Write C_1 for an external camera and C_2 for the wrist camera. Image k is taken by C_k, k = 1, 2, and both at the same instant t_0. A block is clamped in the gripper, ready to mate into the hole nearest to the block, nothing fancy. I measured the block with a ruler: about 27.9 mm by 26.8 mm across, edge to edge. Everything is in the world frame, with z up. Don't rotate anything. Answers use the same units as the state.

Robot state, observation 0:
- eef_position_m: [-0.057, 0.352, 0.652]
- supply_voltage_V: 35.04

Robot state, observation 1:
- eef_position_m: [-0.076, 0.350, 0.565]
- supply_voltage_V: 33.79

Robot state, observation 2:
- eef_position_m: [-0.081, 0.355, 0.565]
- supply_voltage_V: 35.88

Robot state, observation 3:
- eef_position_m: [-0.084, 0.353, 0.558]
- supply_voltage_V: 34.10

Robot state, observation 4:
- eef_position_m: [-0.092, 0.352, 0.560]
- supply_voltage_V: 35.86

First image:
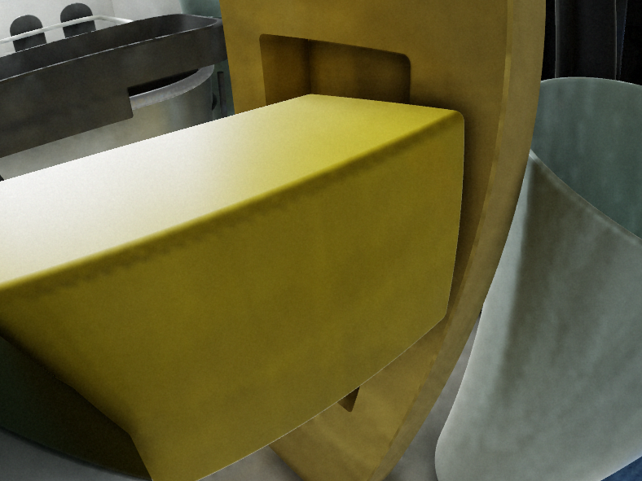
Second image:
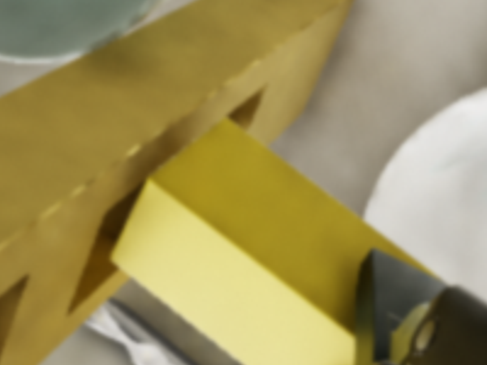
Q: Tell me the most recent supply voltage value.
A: 35.86 V
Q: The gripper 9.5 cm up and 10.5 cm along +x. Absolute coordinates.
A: [0.013, 0.352, 0.655]
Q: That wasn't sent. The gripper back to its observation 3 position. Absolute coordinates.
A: [-0.084, 0.353, 0.558]
